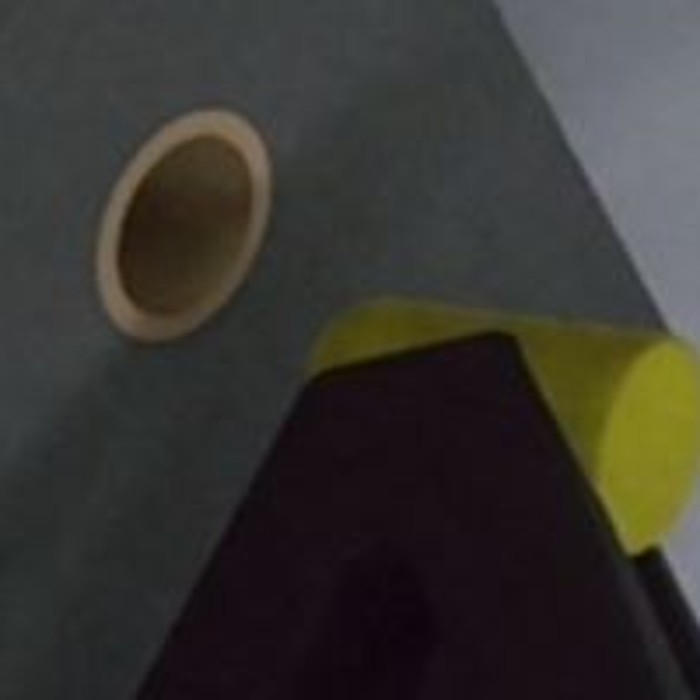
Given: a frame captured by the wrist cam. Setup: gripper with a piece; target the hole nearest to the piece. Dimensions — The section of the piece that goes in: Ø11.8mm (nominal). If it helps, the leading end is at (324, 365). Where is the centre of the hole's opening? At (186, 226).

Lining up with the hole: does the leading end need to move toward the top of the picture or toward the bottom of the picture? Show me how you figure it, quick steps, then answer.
Leading end at (324, 365), hole at (186, 226)
Gap along the axis ≈ 15.1 mm
Pushed straight in, it lands at (161, 287)
Its miss has a component of 65.6 px toward the bottom of the picture
Scale that way ≈ 14.62 px/mm
Offset = 65.6 / 14.62 = 4.5 mm
Final answer: up
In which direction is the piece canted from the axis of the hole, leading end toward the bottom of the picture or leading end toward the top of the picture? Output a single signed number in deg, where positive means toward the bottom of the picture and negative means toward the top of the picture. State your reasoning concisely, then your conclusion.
Leading end at (324, 365)
20 mm back along its center line: (590, 430)
If it were straight, that would be at (572, 485)
The difference has a component of 57.4 px toward the top of the picture
At about 16.82 px/mm, that's 57.4 / 16.82 = 3.4 mm
Its rear end leans asin(3.4 / 20) = 10° that way, so its leading end points toward the bottom of the picture
Final answer: 10
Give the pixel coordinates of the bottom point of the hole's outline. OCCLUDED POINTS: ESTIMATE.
(145, 314)
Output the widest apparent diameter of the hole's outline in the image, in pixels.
194 px
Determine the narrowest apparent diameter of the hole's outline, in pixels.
122 px
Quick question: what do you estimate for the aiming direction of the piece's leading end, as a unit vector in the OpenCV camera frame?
[-0.79, -0.16, 0.58]
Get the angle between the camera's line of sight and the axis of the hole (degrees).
50 degrees
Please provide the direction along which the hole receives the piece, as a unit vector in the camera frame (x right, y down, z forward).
[-0.74, -0.33, 0.59]
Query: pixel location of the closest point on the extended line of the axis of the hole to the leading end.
(351, 301)
